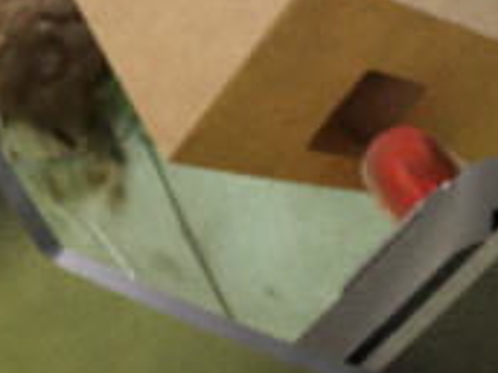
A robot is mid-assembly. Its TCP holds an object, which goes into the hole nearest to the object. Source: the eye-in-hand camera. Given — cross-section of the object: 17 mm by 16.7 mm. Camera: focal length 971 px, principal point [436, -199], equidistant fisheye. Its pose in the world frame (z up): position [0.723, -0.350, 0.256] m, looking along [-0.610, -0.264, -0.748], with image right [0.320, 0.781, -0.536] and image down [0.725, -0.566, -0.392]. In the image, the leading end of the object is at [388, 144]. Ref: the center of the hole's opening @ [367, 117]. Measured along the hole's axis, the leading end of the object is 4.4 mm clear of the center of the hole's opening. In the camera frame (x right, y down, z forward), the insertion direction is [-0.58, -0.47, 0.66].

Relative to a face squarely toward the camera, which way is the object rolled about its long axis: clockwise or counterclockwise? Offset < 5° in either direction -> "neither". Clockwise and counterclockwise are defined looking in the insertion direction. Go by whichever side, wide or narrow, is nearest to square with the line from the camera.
counterclockwise
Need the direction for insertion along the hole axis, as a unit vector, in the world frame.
[-0.93, -0.37, 0.00]
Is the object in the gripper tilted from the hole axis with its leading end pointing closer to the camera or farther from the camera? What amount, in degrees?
closer, 9°
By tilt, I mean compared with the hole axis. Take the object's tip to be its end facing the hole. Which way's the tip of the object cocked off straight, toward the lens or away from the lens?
Toward
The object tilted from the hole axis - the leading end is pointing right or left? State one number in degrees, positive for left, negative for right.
1
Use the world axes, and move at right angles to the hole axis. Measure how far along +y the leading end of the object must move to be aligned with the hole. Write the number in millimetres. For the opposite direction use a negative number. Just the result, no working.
2.5
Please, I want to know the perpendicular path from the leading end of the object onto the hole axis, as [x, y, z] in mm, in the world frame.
[-1.0, 2.5, 5.9]
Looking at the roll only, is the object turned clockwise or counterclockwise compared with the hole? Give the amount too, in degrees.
clockwise, 12°
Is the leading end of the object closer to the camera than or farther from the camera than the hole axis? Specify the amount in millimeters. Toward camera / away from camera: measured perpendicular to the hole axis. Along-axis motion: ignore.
farther, 6.5 mm
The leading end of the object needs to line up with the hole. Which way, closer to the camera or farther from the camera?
closer
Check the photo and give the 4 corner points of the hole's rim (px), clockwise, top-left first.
[368, 68], [429, 85], [367, 160], [302, 149]
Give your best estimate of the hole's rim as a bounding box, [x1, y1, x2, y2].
[302, 68, 429, 160]
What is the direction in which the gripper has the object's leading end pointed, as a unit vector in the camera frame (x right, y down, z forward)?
[-0.63, -0.55, 0.55]
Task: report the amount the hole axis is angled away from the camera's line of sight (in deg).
59°
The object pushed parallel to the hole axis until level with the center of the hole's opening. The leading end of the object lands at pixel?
[376, 130]
